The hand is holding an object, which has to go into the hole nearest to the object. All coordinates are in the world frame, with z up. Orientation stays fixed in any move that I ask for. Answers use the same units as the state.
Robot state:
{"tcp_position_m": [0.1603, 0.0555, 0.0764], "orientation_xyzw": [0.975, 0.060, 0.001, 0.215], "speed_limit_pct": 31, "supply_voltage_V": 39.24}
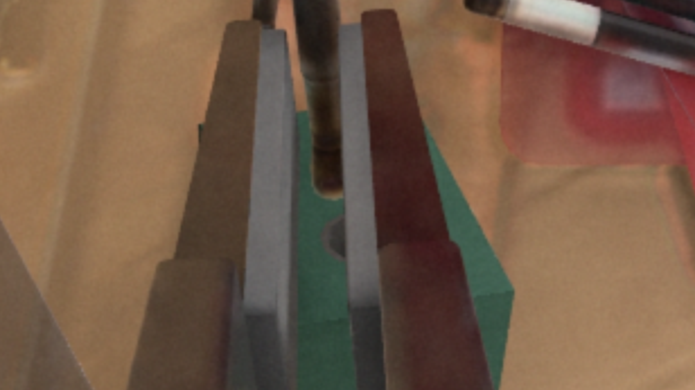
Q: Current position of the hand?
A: [0.1603, 0.0555, 0.0764]
